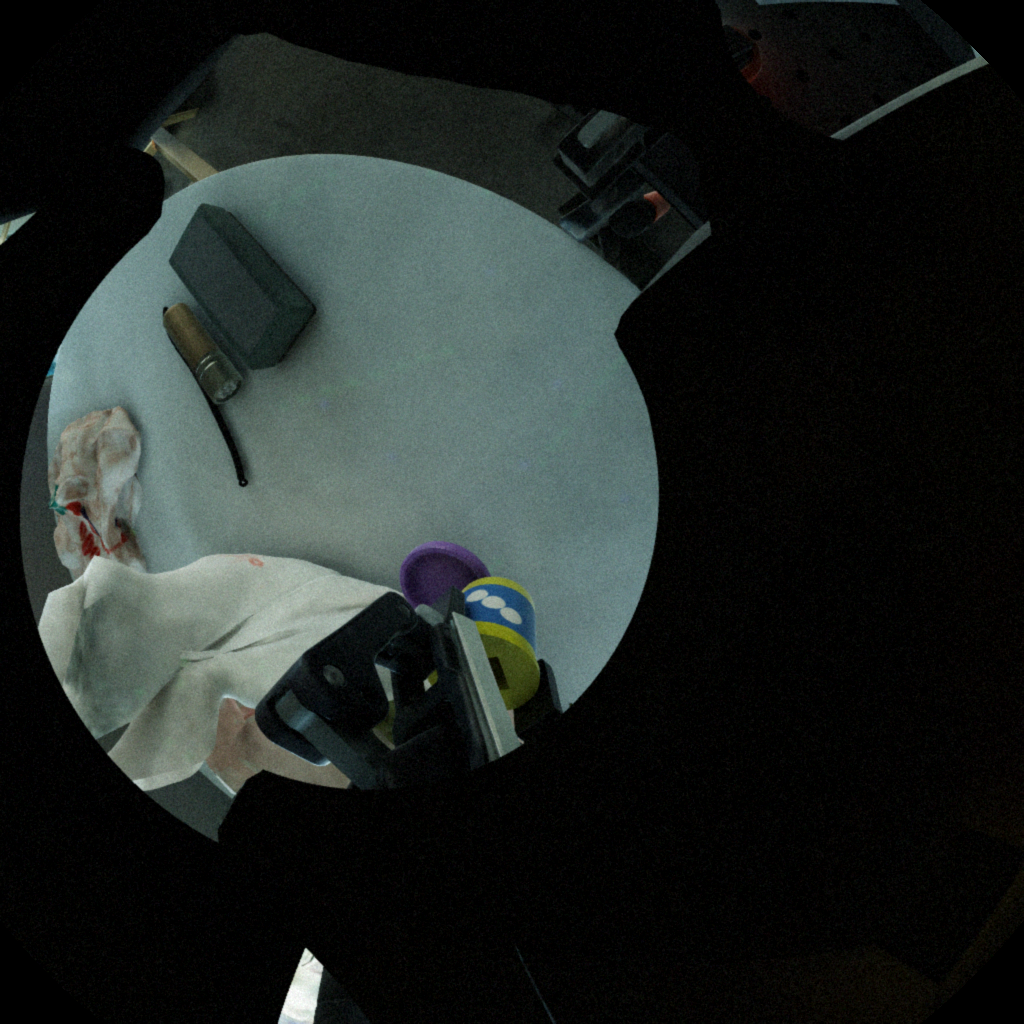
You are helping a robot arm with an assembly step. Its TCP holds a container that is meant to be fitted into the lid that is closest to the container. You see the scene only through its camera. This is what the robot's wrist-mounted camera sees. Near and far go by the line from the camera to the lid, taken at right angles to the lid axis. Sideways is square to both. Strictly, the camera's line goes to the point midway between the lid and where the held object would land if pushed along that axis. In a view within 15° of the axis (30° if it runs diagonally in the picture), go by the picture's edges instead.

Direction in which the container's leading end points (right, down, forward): [0.09, -0.41, 0.91]
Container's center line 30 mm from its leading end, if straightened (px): (478, 644)
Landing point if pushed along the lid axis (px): (499, 601)
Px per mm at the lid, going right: 1.9
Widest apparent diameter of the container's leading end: 77 px
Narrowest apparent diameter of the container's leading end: 59 px
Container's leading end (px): (496, 607)

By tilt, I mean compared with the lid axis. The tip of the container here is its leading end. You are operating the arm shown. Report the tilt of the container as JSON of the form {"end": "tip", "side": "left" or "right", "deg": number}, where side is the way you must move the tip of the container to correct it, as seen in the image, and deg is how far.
{"end": "tip", "side": "right", "deg": 8}

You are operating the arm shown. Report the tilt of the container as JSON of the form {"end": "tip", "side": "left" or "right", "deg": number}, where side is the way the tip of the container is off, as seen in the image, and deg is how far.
{"end": "tip", "side": "left", "deg": 8}
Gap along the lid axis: 5 mm
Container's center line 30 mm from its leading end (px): (488, 647)
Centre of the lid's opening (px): (443, 590)
